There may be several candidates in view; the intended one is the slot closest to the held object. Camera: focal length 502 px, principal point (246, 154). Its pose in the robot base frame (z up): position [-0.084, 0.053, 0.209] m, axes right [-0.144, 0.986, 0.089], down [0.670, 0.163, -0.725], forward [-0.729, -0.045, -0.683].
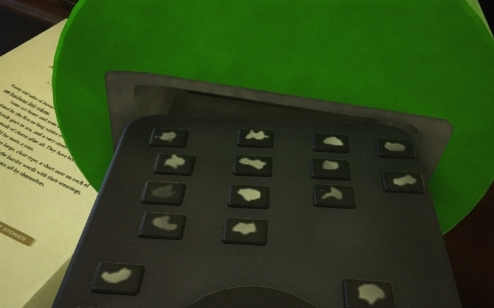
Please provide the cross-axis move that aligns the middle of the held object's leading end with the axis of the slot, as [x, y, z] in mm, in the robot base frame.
[0.0, -0.2, -0.3]

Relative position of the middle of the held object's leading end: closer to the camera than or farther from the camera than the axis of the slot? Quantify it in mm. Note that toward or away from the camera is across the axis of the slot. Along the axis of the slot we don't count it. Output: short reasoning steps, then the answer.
Leading end at (268, 157), slot at (268, 150)
Gap along the axis ≈ 2.5 mm
Pushed straight in, it lands at (269, 150)
Its miss has a component of 0.9 px closer to the camera
Scale that way ≈ 3.32 px/mm
Offset = 0.9 / 3.32 = 0.3 mm
Answer: Closer, 0.3 mm

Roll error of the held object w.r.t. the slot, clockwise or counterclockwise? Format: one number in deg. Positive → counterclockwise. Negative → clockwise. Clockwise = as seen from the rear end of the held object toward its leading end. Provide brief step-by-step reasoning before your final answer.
Across its leading end, its midline runs from (146, 151) to (392, 164)
Matched to the slot, that would run from (145, 143) to (390, 172)
So it's rolled about 5° counterclockwise
Answer: +5

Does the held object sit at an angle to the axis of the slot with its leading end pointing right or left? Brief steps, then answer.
Leading end at (268, 157)
30 mm back along its center line: (260, 273)
If it were straight, that would be at (248, 273)
The difference has a component of 11.9 px right
At about 5.76 px/mm, that's 11.9 / 5.76 = 2.1 mm
Its rear end leans asin(2.1 / 30) = 4° that way, so its leading end points left
Answer: Left

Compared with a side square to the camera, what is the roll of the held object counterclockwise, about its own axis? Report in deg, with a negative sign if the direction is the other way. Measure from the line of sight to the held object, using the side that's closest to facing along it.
+1

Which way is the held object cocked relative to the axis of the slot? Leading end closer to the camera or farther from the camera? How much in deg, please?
Farther, 1°

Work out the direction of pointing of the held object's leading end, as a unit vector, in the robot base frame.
[-1.00, -0.07, -0.02]

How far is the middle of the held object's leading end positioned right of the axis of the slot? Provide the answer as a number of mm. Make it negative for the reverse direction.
+0.2

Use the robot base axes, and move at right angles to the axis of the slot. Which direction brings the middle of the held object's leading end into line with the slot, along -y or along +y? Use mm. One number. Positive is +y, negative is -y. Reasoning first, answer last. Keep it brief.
Move right ≈ -0.2 mm, along [0.00, 1.00, 0.00]
Move farther from the camera ≈ 0.3 mm, along [0.00, 0.00, -1.00]
y: -0.2 × 1.0 + 0.3 × 0.0 = -0.2 mm
Answer: -0.2
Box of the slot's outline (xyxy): [132, 80, 423, 211]
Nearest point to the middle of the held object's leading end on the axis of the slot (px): (267, 158)
